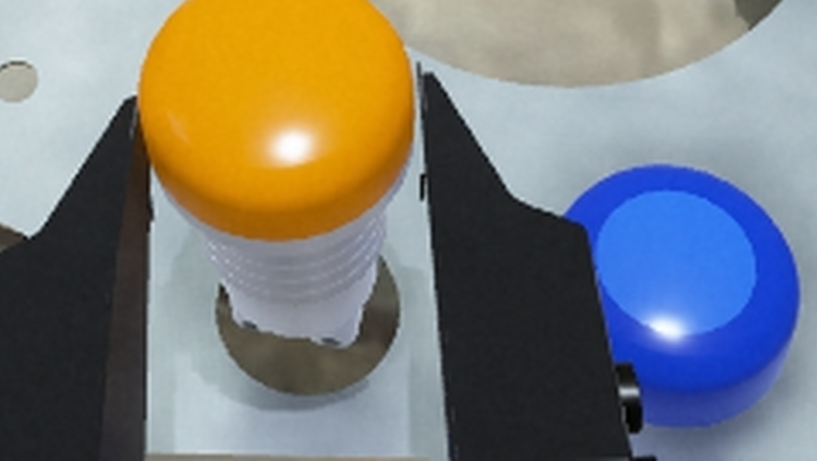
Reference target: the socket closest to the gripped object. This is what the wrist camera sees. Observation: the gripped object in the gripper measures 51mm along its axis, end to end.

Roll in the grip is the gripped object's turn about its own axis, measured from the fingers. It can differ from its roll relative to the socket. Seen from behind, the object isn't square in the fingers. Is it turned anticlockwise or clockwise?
clockwise
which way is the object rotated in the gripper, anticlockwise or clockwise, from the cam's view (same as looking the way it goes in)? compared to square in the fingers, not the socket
clockwise
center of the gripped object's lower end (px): (303, 297)
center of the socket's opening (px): (307, 306)
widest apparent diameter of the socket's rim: 185 px
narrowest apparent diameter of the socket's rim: 173 px
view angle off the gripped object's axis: 26 deg
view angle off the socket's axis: 26 deg
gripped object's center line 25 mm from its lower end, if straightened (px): (290, 190)
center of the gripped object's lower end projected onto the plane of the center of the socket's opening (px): (304, 307)
